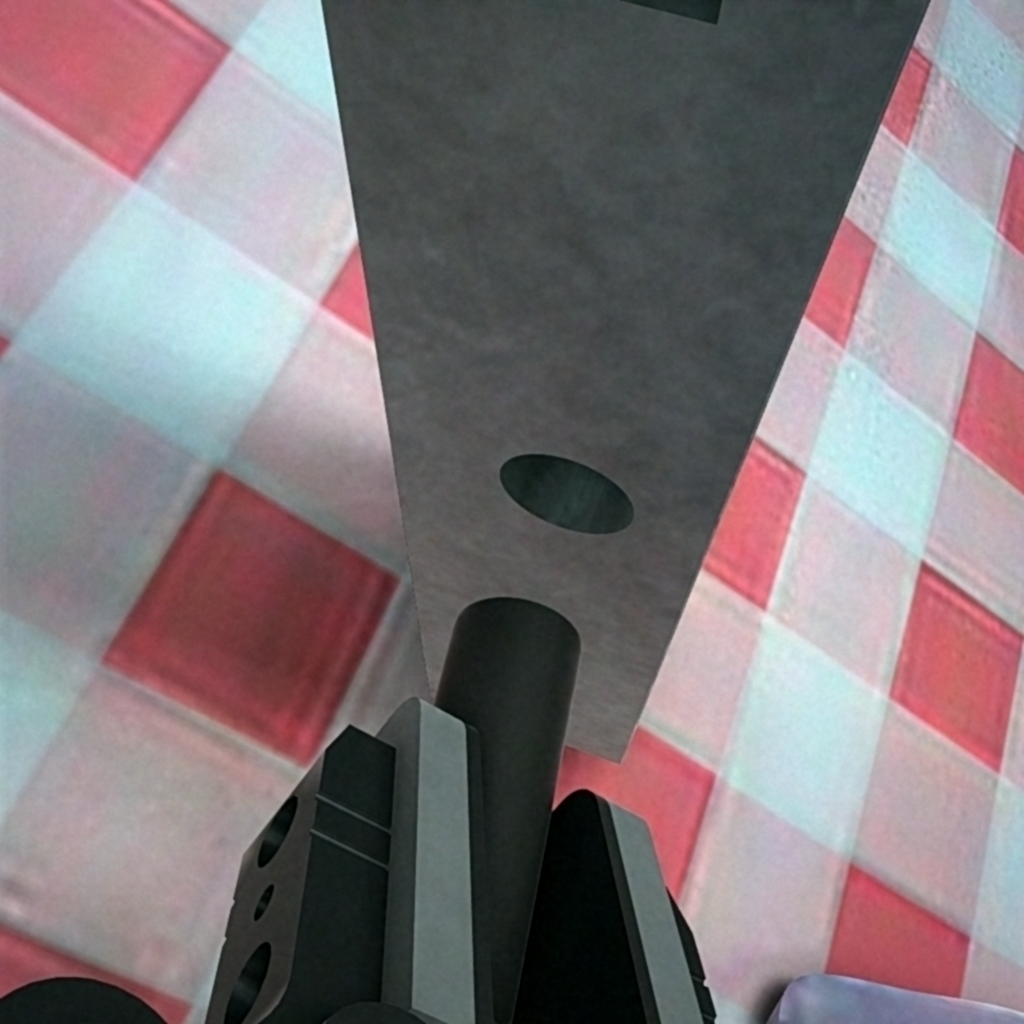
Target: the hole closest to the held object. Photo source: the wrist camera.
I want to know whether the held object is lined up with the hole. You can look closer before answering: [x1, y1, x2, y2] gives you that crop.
[350, 470, 840, 960]
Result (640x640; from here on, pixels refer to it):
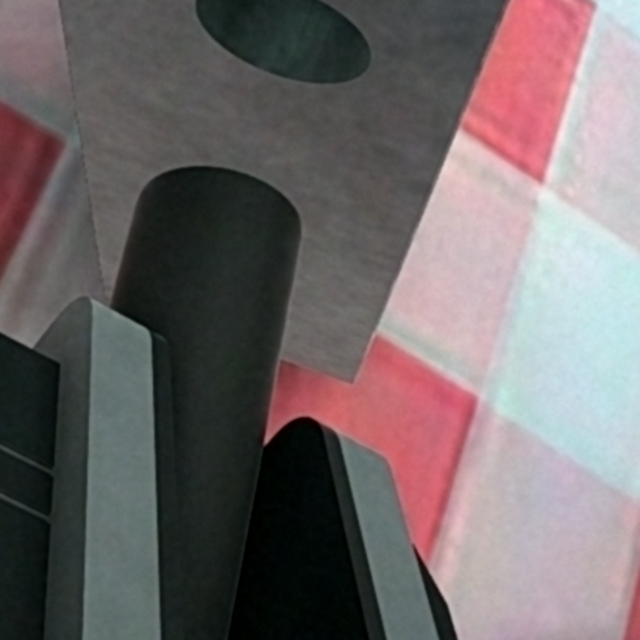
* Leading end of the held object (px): [219, 219]
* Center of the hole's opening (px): [282, 33]
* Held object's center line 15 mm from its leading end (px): [186, 367]
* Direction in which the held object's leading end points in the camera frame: [0.18, -0.72, 0.67]
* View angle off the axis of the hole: 62.0°
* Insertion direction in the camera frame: [0.34, -0.83, 0.44]
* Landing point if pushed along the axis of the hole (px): [270, 85]

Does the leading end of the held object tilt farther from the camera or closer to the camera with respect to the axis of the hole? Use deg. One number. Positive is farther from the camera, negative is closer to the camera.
16.1

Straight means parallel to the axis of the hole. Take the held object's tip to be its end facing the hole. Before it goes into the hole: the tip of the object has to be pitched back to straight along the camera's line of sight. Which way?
Toward the lens

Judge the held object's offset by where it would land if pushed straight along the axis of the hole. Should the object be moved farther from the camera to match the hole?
No

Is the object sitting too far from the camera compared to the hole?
Yes

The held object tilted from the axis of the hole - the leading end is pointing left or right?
Left

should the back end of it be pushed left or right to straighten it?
left
